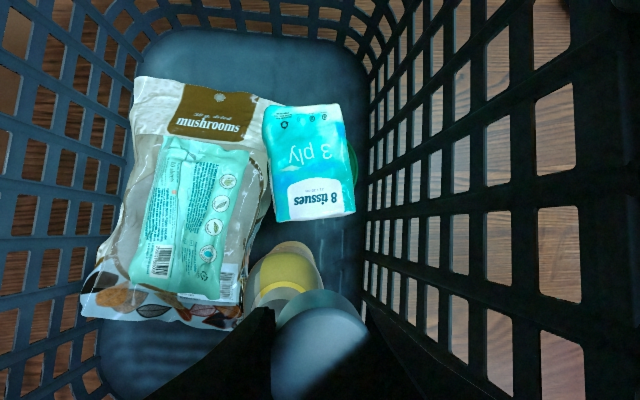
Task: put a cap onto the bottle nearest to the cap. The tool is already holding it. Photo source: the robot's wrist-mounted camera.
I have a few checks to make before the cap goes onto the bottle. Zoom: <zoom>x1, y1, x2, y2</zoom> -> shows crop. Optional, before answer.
<zoom>180, 140, 440, 400</zoom>
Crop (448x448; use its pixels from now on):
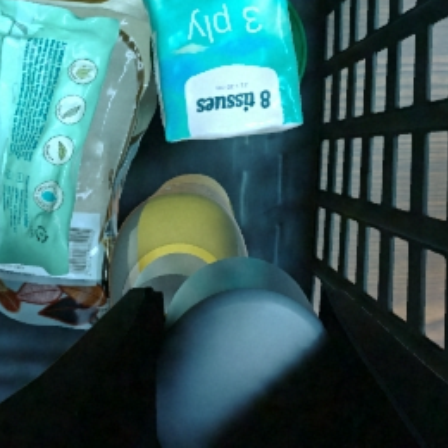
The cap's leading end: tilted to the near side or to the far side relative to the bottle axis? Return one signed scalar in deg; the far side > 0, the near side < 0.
1
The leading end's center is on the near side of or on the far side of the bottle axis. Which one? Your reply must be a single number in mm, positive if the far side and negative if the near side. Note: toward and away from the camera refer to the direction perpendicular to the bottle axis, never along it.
-5.6
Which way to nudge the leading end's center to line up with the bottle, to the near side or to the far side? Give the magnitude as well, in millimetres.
far side, 5.6 mm
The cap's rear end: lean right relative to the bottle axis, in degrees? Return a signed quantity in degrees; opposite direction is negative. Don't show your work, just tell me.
-1
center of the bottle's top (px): (170, 329)
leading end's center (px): (239, 335)
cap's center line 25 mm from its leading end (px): (247, 391)
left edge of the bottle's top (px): (116, 328)
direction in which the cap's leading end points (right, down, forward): [-0.05, 0.12, 0.99]
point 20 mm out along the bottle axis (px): (162, 364)
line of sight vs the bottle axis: 19 deg
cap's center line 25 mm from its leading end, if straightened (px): (249, 394)
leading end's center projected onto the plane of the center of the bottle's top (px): (235, 307)
